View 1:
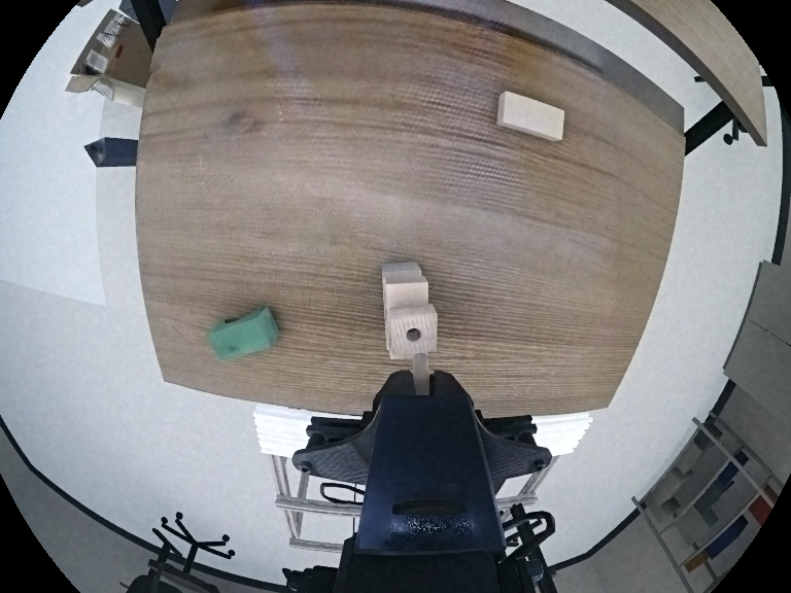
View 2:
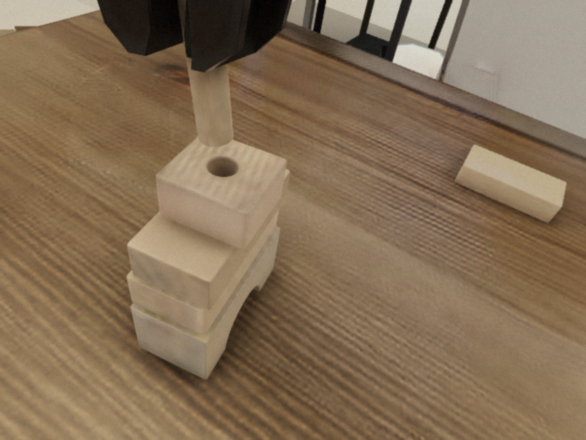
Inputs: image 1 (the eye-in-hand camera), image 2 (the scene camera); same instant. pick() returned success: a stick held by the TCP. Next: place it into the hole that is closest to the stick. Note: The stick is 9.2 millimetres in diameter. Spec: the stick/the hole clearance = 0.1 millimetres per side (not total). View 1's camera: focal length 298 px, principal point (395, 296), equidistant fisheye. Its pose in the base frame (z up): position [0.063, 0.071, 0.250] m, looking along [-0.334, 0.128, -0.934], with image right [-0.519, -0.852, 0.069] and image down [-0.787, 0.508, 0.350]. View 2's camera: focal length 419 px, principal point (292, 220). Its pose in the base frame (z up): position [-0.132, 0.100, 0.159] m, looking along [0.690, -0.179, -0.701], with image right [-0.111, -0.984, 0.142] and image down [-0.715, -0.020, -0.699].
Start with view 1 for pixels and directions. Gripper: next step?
Swing the stick's rear end 7° to the right, pivoting on its leading end. Move the stick 8.8 mm toward the viewer. Then push it straight in.
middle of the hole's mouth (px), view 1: (413, 335)
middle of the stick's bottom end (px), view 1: (420, 358)
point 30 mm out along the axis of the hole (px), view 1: (420, 359)
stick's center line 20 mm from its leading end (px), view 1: (421, 377)
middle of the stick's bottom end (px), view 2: (216, 138)
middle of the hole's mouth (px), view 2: (222, 165)
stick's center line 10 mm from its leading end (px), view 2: (212, 103)
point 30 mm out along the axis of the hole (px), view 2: (225, 73)
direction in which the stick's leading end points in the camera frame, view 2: [-0.02, 0.73, 0.68]
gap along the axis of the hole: 16.0 mm
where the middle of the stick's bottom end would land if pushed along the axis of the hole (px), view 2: (215, 183)
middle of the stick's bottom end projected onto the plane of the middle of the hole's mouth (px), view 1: (417, 346)
